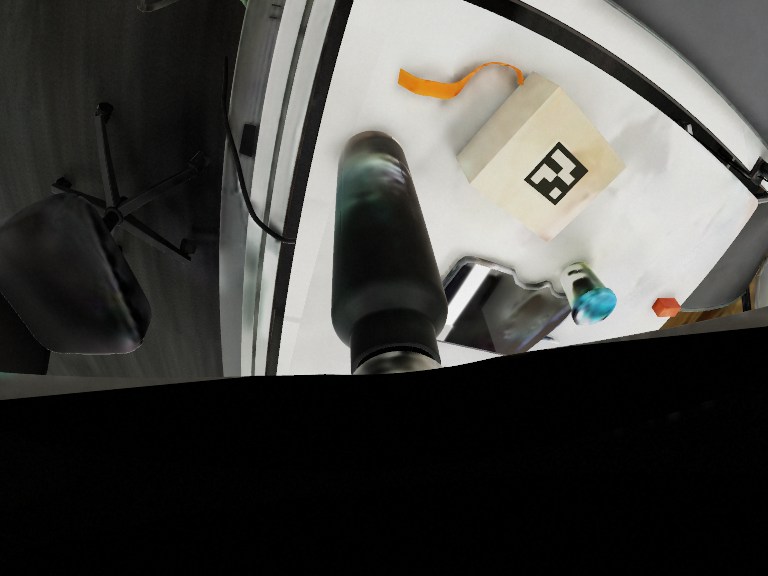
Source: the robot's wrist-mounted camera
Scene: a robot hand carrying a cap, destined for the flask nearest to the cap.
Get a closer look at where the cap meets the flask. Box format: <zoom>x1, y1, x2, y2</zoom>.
<zoom>280, 280, 480, 480</zoom>
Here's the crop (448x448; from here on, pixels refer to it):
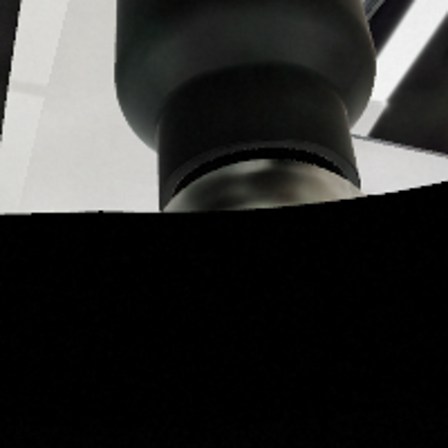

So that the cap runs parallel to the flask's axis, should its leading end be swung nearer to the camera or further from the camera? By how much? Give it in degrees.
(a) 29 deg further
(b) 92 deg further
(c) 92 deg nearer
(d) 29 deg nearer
d

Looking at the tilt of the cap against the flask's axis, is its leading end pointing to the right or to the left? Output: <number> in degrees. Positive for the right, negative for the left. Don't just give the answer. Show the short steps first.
Leading end at (270, 269)
10 mm back along its center line: (270, 294)
If it were straight, that would be at (274, 308)
The difference has a component of 2.4 px to the left
At about 4.6 px/mm, that's 2.4 / 4.6 = 0.5 mm
Its tail end leans asin(0.5 / 10) = 3° that way, so its leading end points to the right
Final answer: +3
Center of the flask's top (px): (260, 202)
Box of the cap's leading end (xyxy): [146, 158, 394, 365]
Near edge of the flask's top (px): (253, 140)
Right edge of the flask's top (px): (362, 189)
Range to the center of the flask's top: 20.2 cm
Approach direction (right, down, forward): [-0.07, -0.69, 0.72]
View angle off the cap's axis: 33 deg
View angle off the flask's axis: 57 deg
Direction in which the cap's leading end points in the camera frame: [0.03, -0.27, 0.96]
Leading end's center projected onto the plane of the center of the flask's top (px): (262, 202)
